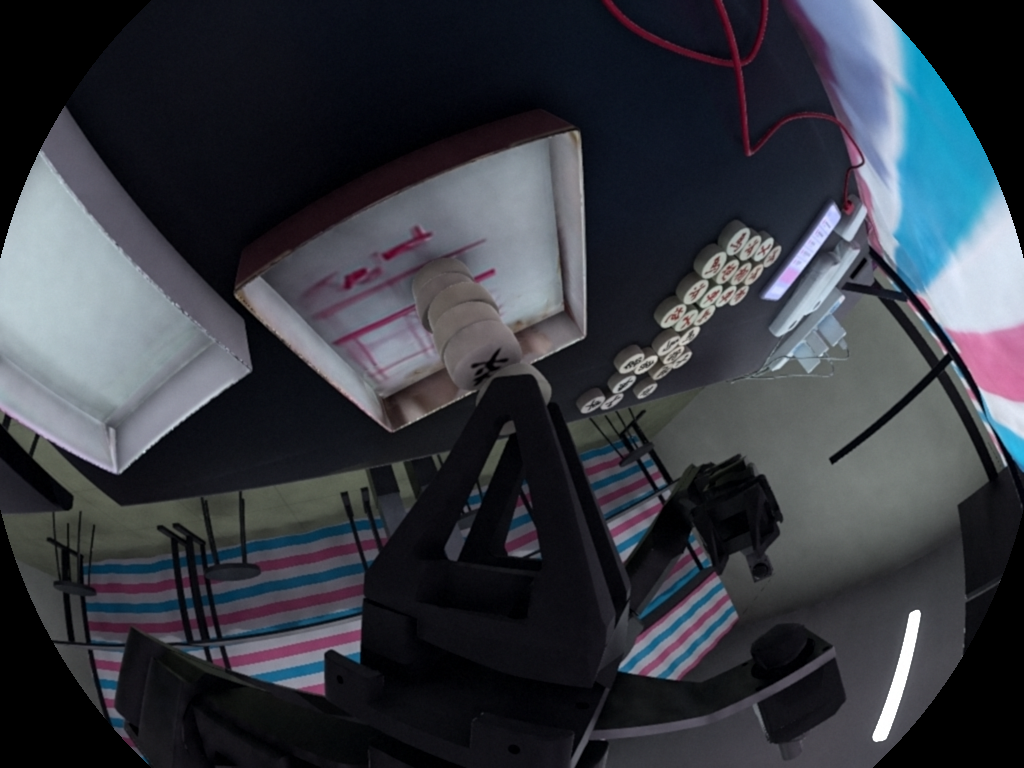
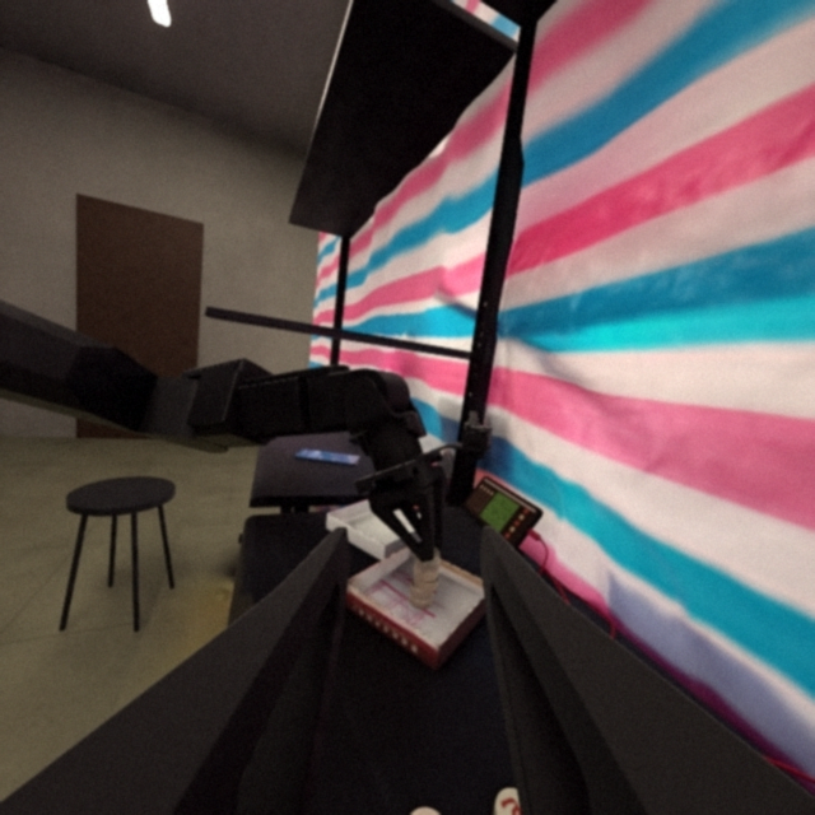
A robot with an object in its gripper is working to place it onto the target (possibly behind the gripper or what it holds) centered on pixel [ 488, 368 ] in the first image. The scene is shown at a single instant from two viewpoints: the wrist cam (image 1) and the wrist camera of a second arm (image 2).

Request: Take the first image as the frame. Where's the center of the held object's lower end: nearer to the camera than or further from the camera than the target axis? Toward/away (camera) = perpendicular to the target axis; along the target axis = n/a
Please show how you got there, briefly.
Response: The first image: leading end at [506, 390], target at [488, 368]
The second image: leading end at [425, 558], target at [428, 557]
Let g be the gap along the axis, d the offset away from the first image's camera, and s the offset to the right in the first image
s ≈ 2.0 mm
In the first image it looks 10.1 mm out along the axis: 0.84 g + 0.54 d = 10.1
In the second image it looks -1.0 mm out along the axis: 0.87 g - 0.44 d - 0.23 s = -1.0
Solving: g = 4.9 mm, d = 11.0 mm
Answer: Further
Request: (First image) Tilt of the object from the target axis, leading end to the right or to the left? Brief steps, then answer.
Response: Leading end at [506, 390]
10 mm back along its center line: [521, 408]
If it were straight, that would be at [517, 412]
The difference has a component of 4.8 px to the right
At about 2.84 px/mm, that's 4.8 / 2.84 = 1.7 mm
Its tail end leans asin(1.7 / 10) = 10° that way, so its leading end points to the left
Answer: Left
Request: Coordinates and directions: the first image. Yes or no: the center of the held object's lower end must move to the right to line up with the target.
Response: No
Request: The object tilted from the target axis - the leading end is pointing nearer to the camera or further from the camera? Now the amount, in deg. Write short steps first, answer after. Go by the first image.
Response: If it were straight, the object would be seen about 62° from end-on
It's seen about 57° from end-on
Its tail end leans 62 - 57 = 5° nearer to the camera, so its leading end points further from the camera
Answer: 5 degrees further
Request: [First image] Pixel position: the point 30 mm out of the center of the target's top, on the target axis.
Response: [526, 441]
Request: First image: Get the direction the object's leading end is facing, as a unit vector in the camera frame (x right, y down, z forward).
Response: [-0.54, -0.64, 0.54]
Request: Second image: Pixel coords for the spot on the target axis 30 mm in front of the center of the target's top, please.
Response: [432, 532]
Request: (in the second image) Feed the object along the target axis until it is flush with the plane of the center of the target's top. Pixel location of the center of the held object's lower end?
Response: [424, 562]
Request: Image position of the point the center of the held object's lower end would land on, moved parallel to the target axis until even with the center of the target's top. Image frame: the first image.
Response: [500, 380]
